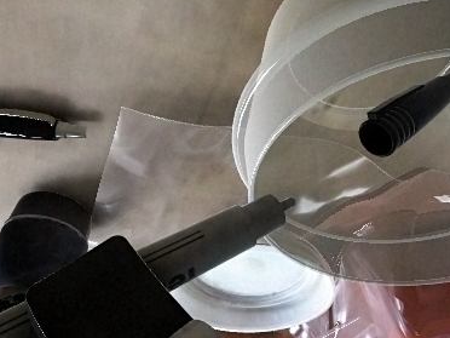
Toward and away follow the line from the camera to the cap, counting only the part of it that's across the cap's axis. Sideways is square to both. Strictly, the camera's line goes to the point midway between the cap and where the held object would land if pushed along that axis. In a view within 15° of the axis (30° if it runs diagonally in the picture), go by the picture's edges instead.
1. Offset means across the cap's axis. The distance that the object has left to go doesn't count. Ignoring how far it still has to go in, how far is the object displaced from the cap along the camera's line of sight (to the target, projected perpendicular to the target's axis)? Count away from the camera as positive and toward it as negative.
+3.3 mm
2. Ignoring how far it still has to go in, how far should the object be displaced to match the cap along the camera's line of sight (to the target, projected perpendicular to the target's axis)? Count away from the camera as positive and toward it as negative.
-3.3 mm
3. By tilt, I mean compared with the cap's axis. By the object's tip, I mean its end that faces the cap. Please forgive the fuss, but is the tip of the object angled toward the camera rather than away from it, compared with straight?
Yes
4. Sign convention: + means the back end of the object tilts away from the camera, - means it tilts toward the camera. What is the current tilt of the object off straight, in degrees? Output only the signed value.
+3
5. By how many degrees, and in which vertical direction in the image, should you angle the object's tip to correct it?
8° up
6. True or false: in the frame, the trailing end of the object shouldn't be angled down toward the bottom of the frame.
False
